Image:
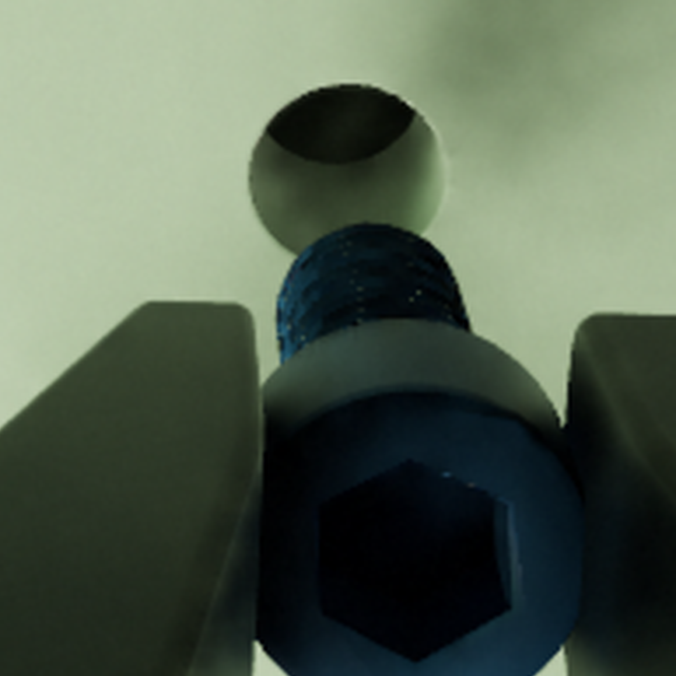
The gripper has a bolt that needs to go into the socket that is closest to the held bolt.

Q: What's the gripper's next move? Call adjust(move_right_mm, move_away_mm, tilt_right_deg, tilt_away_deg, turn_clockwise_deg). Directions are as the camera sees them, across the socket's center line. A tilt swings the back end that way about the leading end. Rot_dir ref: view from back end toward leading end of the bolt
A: adjust(-0.2, -2.4, -1, 5, 0)

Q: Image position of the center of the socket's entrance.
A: [347, 177]

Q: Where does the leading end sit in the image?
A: [368, 308]

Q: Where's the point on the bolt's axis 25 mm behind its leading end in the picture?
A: [404, 525]

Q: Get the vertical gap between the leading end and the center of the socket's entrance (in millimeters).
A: 10.0 mm

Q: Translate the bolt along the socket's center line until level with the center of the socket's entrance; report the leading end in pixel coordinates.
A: [358, 224]
